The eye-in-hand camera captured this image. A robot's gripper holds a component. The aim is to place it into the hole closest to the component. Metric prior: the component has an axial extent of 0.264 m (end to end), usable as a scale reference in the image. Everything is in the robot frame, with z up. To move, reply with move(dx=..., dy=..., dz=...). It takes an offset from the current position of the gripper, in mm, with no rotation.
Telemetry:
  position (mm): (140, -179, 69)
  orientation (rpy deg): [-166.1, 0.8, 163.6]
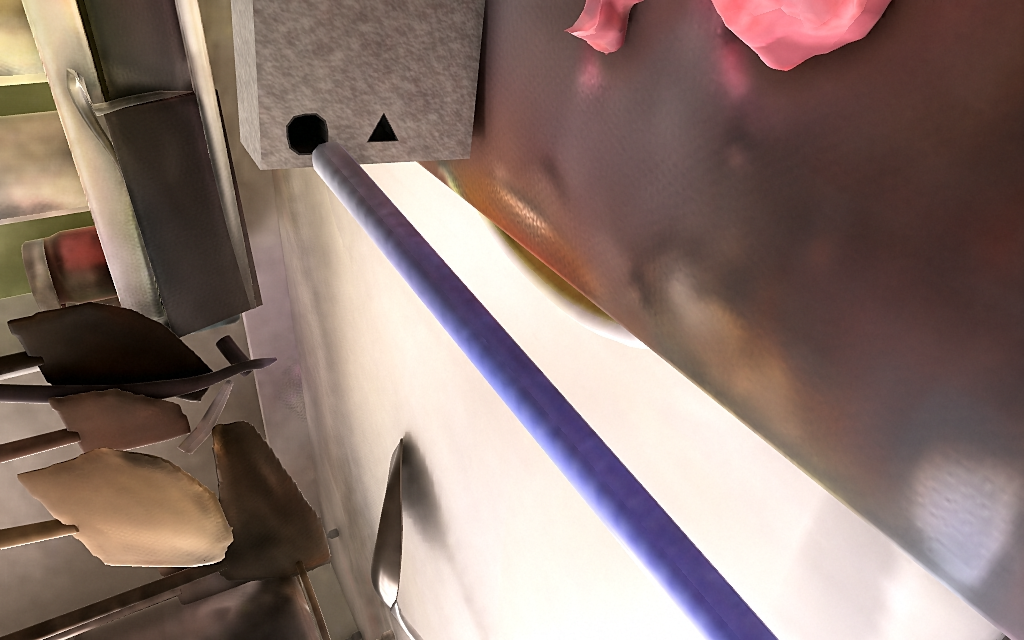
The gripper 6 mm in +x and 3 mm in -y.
move(dx=6, dy=-3, dz=0)
